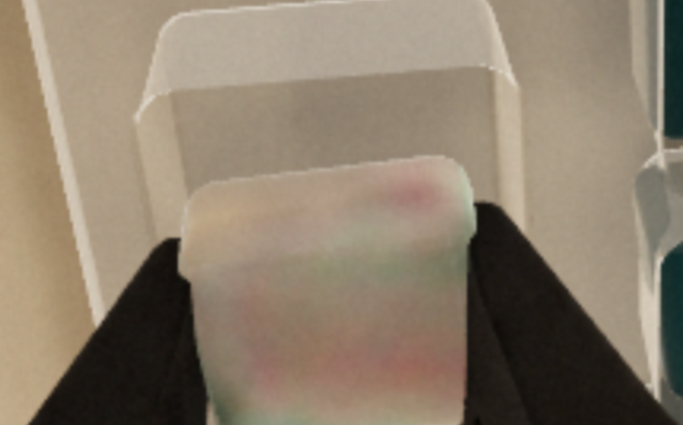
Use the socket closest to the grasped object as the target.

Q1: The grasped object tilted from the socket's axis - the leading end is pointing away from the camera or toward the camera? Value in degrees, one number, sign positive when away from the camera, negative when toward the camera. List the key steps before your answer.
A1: If it were straight, the grasped object would be seen about 44° from end-on
It's seen about 42° from end-on
Its tail end leans 44 - 42 = 2° toward the camera, so its leading end points away from the camera
Answer: 2
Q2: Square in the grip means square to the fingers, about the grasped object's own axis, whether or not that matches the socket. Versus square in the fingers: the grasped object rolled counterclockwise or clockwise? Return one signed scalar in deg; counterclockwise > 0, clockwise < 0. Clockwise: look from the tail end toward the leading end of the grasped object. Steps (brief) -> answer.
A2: Across its leading end, its midline runs from (206, 269) to (474, 238)
Square in the fingers, that would run from (204, 256) to (474, 251)
So it's rolled about 7° counterclockwise
Answer: 7
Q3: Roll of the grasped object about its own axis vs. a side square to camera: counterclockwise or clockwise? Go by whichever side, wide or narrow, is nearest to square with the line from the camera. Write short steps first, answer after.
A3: Across its leading end, its midline runs from (206, 269) to (474, 238)
Square to the camera, that would run from (204, 257) to (474, 250)
So it's rolled about 7° counterclockwise
Answer: counterclockwise
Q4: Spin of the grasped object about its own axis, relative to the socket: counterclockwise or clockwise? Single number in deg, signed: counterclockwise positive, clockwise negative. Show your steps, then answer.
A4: Across its leading end, its midline runs from (206, 269) to (474, 238)
Matched to the socket, that would run from (205, 264) to (474, 243)
So it's rolled about 3° counterclockwise
Answer: 3
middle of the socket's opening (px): (339, 221)
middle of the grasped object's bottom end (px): (339, 253)
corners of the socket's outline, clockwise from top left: (126, 97), (522, 66), (531, 333), (175, 360)
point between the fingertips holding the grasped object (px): (329, 282)
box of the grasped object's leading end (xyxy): [184, 140, 486, 359]
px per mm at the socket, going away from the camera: 9.8
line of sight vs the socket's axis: 43°
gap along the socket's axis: 3.1 mm
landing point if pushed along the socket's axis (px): (338, 225)
